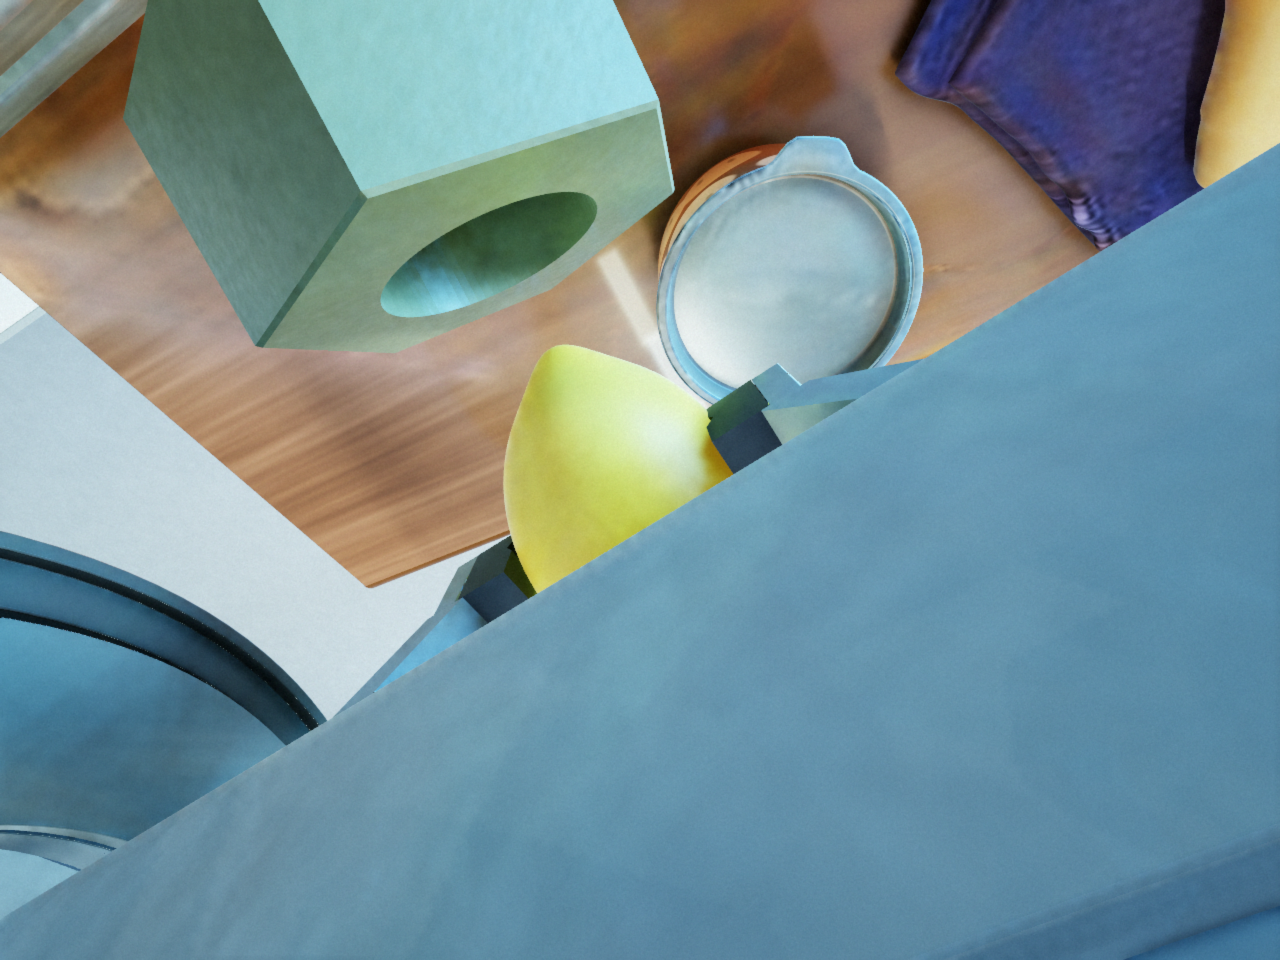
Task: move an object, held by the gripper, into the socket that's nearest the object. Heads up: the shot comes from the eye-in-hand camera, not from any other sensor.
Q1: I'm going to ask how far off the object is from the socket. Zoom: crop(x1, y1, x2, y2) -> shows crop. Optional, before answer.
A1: crop(220, 120, 790, 690)
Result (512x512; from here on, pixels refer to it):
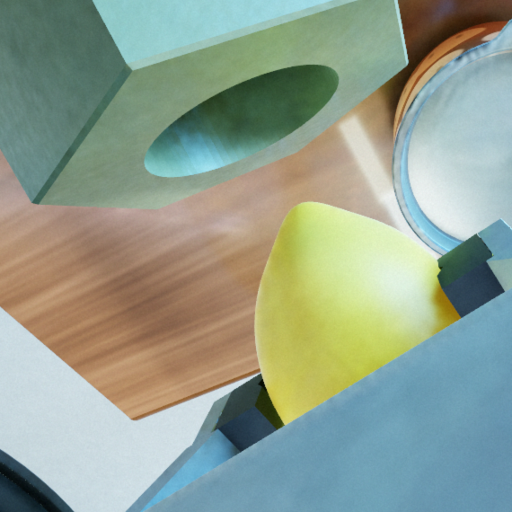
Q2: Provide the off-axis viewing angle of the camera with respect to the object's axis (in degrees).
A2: 79.8°
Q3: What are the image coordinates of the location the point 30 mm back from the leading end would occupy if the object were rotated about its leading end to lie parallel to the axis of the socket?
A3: (371, 346)
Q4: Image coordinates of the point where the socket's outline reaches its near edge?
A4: (225, 89)
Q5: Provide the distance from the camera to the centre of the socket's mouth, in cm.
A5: 10.5 cm
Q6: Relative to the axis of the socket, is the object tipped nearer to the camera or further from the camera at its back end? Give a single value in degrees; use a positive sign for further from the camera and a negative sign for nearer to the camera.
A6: -2.1
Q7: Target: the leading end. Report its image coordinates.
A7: (298, 204)
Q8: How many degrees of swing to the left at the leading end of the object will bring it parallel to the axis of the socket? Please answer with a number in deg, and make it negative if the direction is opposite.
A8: 1.0
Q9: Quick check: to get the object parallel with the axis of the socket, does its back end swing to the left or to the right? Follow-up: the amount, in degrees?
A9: right, 1.0°
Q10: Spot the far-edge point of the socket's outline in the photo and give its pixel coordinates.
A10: (259, 151)
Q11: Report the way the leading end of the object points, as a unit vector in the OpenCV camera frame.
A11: [-0.44, -0.89, -0.08]
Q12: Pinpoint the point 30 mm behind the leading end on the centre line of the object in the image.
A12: (369, 348)
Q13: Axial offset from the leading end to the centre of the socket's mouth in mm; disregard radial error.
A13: 16.6 mm
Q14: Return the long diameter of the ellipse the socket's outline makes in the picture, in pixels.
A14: 213 px
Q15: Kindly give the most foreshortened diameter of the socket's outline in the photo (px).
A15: 70 px
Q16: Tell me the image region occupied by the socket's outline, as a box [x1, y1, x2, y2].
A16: [144, 64, 339, 176]
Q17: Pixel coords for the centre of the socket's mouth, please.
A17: (245, 126)
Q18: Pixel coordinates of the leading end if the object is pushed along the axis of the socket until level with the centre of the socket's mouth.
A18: (255, 121)
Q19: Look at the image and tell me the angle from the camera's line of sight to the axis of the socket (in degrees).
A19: 72.9°
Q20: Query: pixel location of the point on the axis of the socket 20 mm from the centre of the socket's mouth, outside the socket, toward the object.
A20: (297, 226)
